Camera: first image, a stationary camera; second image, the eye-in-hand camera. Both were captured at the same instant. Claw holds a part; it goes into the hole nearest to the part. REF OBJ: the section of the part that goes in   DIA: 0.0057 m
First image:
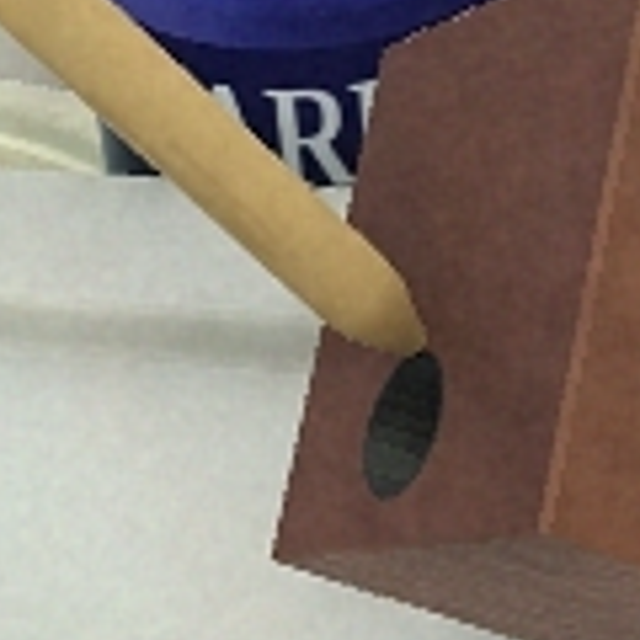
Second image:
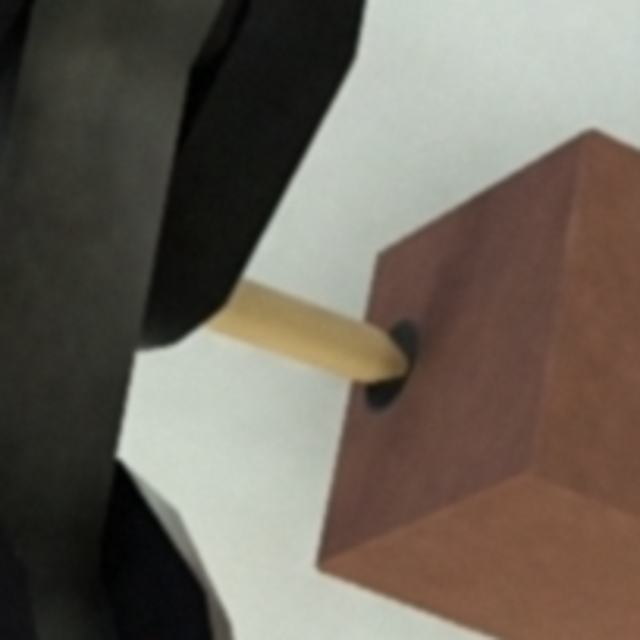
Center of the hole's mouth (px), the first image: (403,424)
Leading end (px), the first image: (414,345)
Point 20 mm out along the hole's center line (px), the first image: (126,329)
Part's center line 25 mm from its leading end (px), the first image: (150,100)
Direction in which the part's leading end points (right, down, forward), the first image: [0.69, 0.64, 0.34]
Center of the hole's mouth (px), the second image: (391,366)
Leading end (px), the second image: (400,366)
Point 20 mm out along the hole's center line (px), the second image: (217,293)
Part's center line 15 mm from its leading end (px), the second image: (295,328)
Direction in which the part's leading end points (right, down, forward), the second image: [0.67, 0.28, 0.69]
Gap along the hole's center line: 1.4 mm
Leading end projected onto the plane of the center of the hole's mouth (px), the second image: (412,371)
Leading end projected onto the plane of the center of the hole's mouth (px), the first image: (432,352)
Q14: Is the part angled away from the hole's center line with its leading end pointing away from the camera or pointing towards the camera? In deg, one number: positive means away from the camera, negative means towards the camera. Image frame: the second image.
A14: 21.4
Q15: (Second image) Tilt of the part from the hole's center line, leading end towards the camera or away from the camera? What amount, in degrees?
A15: Away, 21.4°
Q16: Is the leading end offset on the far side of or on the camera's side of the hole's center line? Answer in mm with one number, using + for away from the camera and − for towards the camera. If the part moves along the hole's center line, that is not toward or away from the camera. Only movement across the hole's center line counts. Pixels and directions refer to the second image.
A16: -5.0
